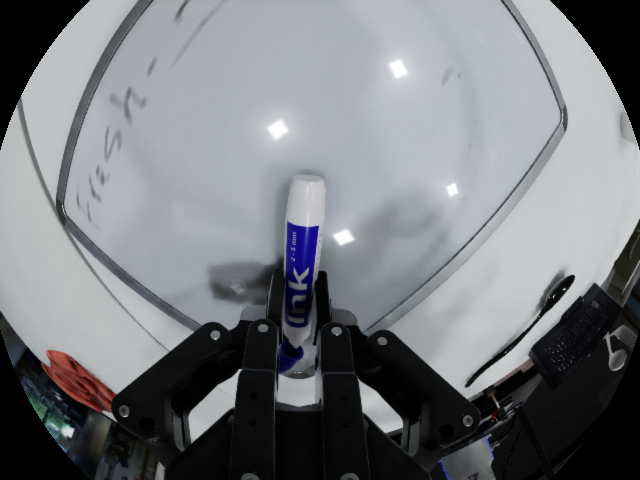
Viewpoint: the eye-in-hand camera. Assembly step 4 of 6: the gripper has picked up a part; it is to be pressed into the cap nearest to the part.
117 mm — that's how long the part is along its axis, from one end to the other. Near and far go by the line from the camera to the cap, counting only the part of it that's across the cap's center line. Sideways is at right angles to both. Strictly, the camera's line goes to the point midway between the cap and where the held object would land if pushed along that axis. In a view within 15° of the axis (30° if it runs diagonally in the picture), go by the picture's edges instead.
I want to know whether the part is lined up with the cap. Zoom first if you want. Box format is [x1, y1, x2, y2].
[260, 280, 360, 380]
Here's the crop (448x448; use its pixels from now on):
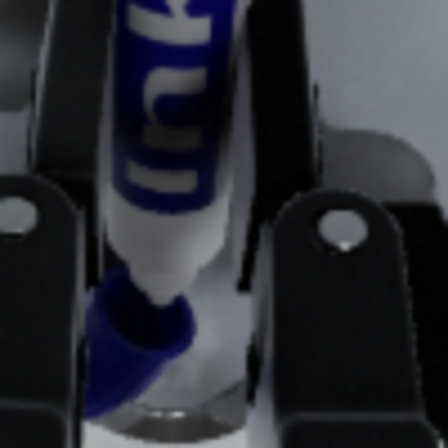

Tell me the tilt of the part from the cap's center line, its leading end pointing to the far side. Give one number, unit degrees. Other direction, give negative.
17

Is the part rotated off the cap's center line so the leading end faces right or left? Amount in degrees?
Right, 20 deg
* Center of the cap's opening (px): [145, 311]
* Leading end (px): [161, 296]
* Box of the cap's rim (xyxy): [104, 273, 186, 350]
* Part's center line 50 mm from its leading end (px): [176, 74]
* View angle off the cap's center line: 44 deg
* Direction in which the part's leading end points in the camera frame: [-0.11, 0.87, 0.48]
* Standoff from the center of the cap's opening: 4.4 mm
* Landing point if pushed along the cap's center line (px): [148, 310]
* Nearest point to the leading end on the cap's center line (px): [158, 297]
